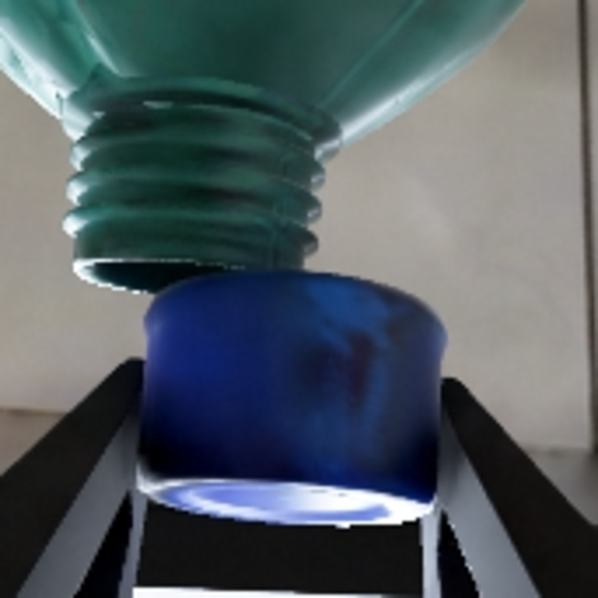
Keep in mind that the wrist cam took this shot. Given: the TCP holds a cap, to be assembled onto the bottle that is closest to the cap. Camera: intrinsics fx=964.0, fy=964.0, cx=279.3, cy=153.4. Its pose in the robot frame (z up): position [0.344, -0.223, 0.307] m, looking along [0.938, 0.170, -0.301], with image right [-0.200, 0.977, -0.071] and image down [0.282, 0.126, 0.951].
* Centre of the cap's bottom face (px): (295, 322)
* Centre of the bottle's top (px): (187, 281)
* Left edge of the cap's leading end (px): (146, 309)
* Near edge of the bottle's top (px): (182, 259)
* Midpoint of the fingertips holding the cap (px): (289, 407)
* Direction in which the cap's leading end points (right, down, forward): [0.06, -0.88, 0.46]
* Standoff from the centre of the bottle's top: 3.9 mm
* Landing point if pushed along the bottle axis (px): (297, 288)

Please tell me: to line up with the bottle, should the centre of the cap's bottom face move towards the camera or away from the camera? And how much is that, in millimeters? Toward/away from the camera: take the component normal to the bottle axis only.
Can't tell exactly from this view: probably between 5.0 mm towards and 6.0 mm away. A closer look or another angle would help.

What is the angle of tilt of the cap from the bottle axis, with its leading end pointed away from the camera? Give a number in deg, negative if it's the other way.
10

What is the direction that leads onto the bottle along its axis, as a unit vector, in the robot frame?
[0.00, 0.00, -1.00]

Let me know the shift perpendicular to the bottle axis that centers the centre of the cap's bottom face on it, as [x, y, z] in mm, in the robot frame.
[3.3, -12.7, 0.0]

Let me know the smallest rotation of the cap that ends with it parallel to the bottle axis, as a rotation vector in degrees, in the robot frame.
[-2, 10, 0]
